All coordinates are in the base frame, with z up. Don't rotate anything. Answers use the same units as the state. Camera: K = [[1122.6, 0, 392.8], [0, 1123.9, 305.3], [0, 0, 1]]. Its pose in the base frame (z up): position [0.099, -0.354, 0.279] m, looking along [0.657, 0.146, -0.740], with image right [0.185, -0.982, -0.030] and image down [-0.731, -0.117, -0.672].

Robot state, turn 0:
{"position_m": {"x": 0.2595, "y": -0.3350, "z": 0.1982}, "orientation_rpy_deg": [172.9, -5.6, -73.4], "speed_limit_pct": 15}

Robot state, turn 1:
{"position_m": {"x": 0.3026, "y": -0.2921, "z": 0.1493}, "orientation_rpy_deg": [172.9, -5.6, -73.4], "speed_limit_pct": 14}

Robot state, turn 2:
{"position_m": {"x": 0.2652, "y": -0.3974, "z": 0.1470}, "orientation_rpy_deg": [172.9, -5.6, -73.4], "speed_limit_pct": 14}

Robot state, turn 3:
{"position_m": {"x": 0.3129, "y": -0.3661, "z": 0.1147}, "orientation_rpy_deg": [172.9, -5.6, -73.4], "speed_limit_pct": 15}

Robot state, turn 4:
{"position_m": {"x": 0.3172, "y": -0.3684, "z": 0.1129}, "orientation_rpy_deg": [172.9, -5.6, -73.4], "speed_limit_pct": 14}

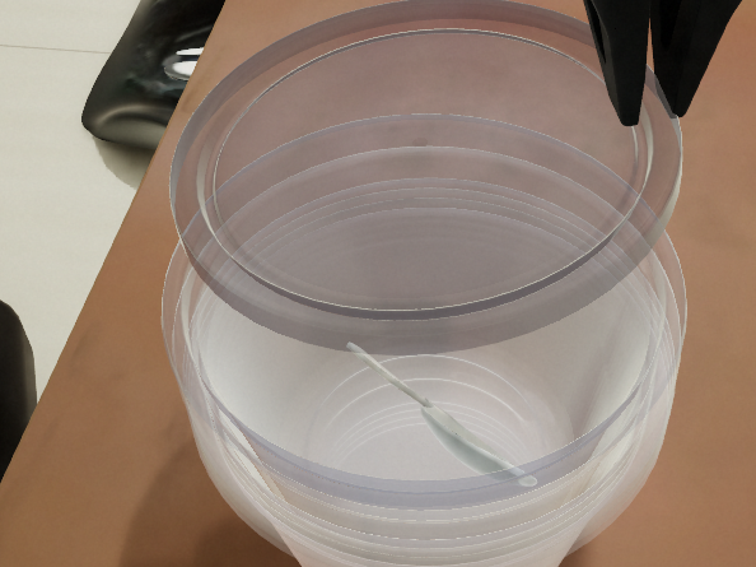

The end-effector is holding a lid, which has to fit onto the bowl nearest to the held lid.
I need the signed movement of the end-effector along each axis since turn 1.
{"x": 0.0146, "y": -0.0763, "z": -0.0364}
